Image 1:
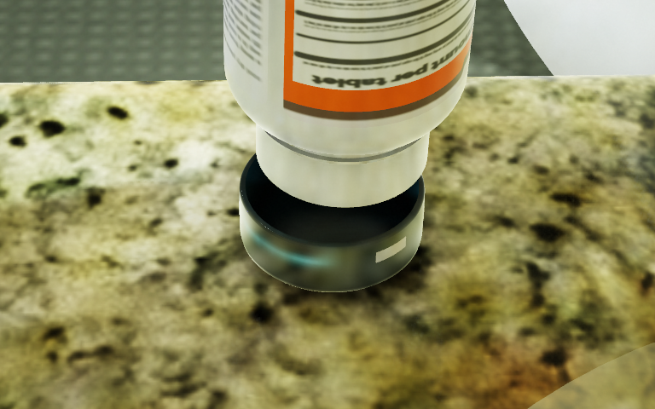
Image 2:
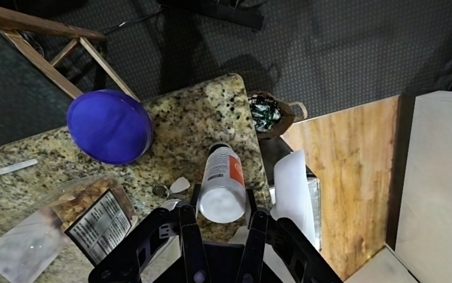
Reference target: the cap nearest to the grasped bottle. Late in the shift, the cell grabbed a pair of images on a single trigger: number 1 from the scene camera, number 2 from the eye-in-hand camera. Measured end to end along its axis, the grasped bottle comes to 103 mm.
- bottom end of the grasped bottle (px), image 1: [341, 149]
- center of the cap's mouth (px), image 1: [332, 184]
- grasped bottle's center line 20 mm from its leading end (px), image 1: [345, 76]
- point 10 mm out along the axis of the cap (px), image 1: [333, 148]
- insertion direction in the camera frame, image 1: [-0.02, 0.75, 0.66]
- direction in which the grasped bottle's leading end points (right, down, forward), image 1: [-0.03, 0.74, 0.68]
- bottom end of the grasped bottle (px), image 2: [224, 157]
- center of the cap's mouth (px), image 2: [220, 155]
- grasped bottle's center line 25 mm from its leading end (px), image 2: [223, 165]
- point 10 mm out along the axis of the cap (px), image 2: [220, 158]
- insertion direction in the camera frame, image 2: [-0.01, -0.37, 0.93]
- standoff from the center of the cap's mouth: 5.3 mm
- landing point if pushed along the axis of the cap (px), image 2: [224, 155]
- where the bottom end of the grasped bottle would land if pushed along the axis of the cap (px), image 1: [341, 168]
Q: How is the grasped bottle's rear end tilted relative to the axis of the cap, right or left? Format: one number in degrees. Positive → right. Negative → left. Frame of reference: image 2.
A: -1
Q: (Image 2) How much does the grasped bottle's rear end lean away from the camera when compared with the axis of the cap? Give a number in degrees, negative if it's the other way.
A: 1
